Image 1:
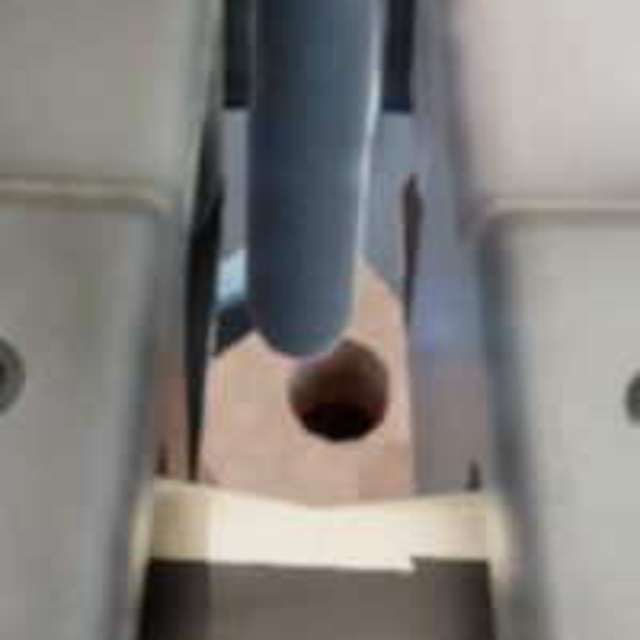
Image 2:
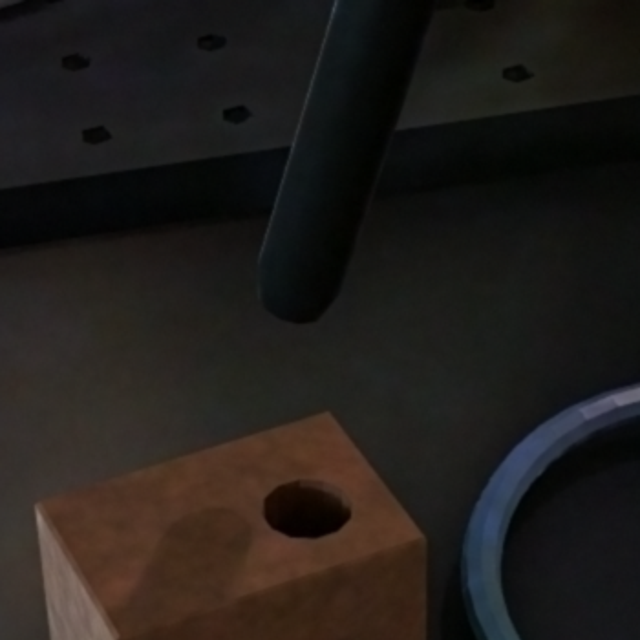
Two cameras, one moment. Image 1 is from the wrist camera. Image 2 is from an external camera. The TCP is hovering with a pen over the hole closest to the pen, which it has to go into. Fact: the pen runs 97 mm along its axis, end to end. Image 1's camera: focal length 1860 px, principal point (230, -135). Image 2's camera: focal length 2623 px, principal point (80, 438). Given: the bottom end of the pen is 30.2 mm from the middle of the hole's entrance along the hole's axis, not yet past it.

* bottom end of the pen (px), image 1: (300, 319)
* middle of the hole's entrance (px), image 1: (339, 389)
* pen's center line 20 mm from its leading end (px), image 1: (304, 192)
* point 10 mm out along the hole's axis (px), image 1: (340, 362)
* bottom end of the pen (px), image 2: (292, 299)
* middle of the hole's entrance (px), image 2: (307, 508)
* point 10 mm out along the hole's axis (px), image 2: (305, 449)
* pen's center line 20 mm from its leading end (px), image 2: (331, 175)
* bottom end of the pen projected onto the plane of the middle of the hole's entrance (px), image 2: (299, 485)
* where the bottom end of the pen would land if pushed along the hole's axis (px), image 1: (301, 407)
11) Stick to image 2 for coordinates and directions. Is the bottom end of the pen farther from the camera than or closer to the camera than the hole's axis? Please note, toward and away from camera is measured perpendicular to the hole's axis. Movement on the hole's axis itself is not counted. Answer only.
farther
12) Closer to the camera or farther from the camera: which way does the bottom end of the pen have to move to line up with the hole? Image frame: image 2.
closer
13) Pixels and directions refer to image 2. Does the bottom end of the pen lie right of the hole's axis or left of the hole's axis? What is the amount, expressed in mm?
1.0 mm left
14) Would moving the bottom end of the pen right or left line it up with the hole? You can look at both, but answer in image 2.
right
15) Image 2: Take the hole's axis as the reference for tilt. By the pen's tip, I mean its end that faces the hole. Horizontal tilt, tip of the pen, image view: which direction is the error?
Left
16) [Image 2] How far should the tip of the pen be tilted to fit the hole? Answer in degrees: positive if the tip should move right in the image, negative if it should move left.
+15°
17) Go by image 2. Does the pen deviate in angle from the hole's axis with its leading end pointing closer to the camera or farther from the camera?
farther
